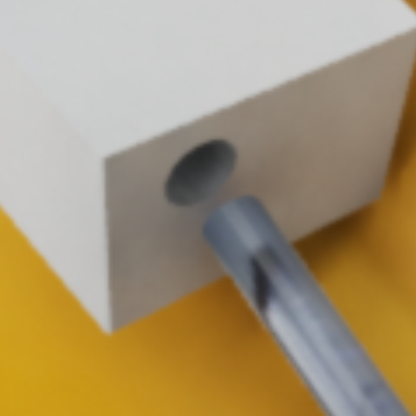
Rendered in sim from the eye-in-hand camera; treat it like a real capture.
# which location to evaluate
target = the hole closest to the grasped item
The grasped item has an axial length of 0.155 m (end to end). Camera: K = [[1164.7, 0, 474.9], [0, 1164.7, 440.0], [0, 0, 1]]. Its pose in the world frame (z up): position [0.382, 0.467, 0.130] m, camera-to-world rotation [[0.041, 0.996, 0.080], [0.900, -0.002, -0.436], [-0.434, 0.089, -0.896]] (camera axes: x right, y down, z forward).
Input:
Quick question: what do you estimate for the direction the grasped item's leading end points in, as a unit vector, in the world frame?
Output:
[-0.80, -0.60, -0.01]
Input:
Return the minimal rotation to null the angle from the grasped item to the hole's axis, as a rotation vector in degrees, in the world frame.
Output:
[0, 0, 7]
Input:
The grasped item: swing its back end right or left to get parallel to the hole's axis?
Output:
Right
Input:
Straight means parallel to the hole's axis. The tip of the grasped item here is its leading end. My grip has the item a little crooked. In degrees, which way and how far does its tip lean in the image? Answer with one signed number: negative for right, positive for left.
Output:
-6°
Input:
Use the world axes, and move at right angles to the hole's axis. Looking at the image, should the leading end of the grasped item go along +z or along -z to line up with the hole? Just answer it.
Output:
+z
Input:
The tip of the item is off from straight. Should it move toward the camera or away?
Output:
away
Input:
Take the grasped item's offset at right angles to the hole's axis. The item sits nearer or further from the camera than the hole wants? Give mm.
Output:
Further, 6 mm.
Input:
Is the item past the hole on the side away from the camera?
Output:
Yes
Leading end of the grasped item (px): (231, 218)
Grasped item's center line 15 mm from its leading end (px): (308, 328)
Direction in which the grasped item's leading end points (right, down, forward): [-0.57, -0.79, 0.21]
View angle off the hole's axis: 58 degrees
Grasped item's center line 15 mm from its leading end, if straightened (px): (320, 316)
